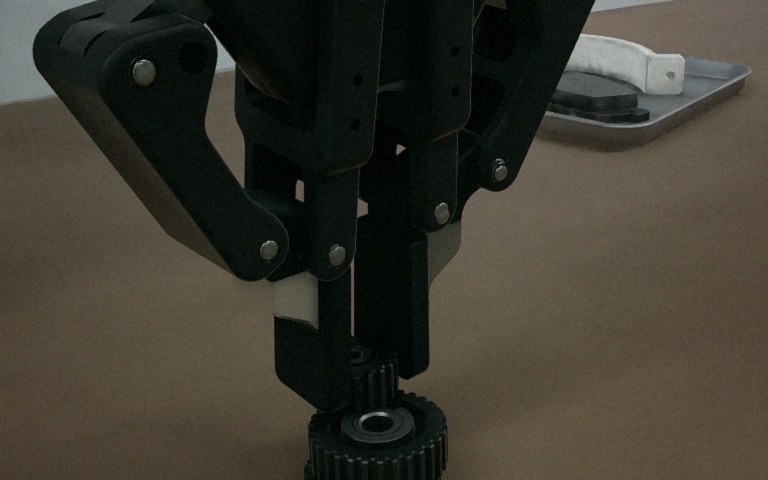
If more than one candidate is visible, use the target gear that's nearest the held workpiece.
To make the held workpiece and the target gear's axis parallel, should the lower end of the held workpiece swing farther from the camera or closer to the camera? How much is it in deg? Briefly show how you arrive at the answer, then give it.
Lower end at (353, 388)
10 mm back along its center line: (351, 352)
If it were straight, that would be at (351, 352)
The difference has a component of 0.2 px closer to the camera
At about 1.96 px/mm, that's 0.2 / 1.96 = 0.1 mm
Its top leans asin(0.1 / 10) = 1° that way, so its lower end points farther from the camera
=> Closer, 1°

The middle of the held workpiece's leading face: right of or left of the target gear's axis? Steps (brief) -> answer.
Lower end at (353, 388), target gear at (377, 421)
Gap along the axis ≈ 0.5 mm
Pushed straight on, it lands at (353, 390)
Its miss has a component of 22.0 px left
Scale that way ≈ 4.17 px/mm
Offset = 22.0 / 4.17 = 5.3 mm
=> Left

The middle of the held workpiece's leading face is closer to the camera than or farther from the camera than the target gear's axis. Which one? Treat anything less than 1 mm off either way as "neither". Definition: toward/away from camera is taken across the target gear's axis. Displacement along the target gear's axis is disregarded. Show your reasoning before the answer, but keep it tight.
Lower end at (353, 388), target gear at (377, 421)
Gap along the axis ≈ 0.5 mm
Pushed straight on, it lands at (353, 390)
Its miss has a component of 32.6 px farther from the camera
Scale that way ≈ 2.17 px/mm
Offset = 32.6 / 2.17 = 15.0 mm
=> Farther
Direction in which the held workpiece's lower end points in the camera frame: [0.03, 0.92, 0.39]
